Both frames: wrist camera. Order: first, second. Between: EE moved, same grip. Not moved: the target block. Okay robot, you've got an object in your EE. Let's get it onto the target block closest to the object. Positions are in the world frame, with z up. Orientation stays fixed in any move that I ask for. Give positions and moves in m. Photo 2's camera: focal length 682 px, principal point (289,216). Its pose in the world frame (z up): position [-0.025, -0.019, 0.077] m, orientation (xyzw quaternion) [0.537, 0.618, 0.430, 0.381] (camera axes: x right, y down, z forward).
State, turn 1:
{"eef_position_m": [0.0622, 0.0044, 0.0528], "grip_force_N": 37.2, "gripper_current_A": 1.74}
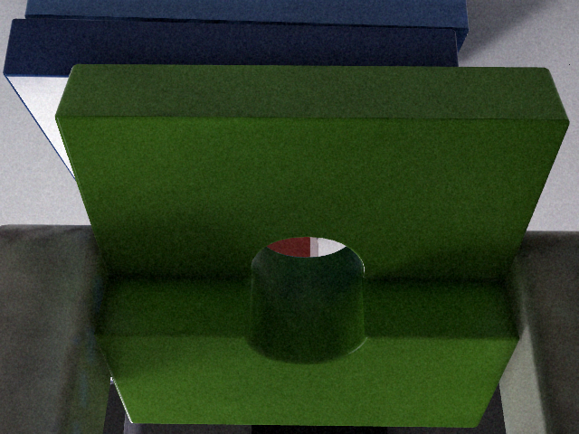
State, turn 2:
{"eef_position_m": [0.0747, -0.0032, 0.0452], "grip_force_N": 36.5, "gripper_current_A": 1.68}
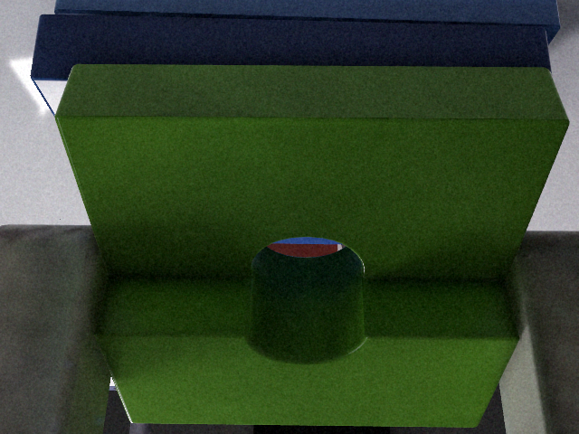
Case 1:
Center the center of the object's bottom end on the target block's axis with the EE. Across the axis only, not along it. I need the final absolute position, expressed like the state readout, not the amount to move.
[0.0864, -0.0047, 0.0452]
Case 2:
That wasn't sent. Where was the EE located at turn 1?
[0.0622, 0.0044, 0.0528]
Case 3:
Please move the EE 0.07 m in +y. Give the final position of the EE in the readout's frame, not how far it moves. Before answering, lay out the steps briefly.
Now at [0.0747, -0.0032, 0.0452]
Move by [0.0000, 0.0700, 0.0000]
x: 0.0747 + 0.0000 = 0.0747
y: -0.0032 + 0.0700 = 0.0668
z: 0.0452 + 0.0000 = 0.0452
Answer: [0.0747, 0.0668, 0.0452]
